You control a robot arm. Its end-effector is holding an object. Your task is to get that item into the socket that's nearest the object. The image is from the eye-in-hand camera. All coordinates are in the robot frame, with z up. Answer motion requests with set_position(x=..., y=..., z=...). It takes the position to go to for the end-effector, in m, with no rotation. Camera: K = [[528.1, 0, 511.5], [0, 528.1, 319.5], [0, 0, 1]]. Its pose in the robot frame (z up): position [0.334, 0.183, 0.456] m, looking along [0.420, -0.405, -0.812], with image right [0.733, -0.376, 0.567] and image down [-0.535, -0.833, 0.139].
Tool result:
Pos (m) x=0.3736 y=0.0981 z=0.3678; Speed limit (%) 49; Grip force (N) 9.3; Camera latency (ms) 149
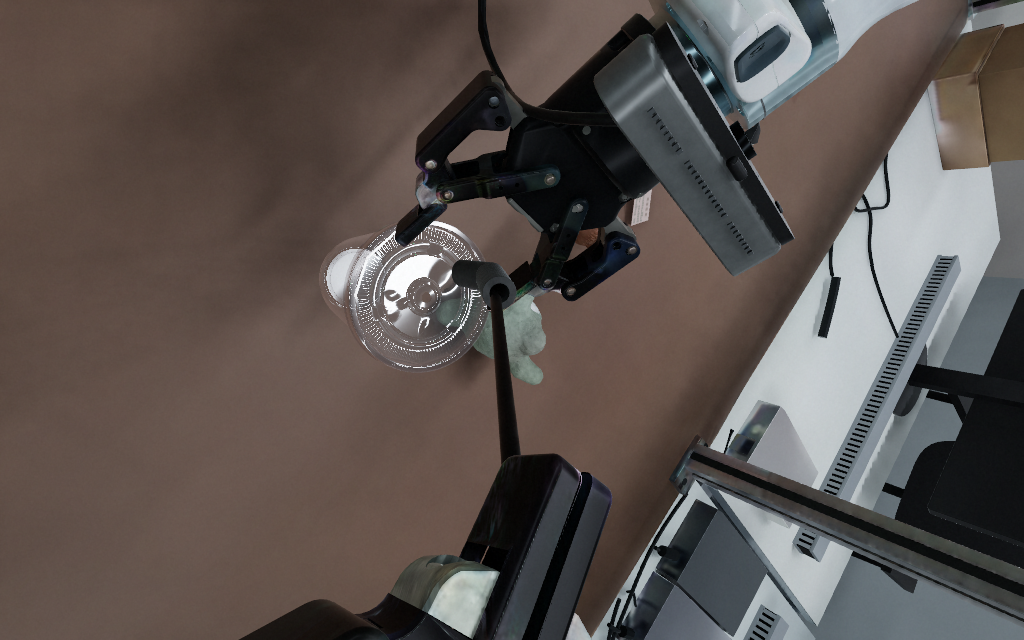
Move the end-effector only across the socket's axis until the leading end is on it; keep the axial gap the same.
set_position(x=0.3765, y=0.0975, z=0.3693)
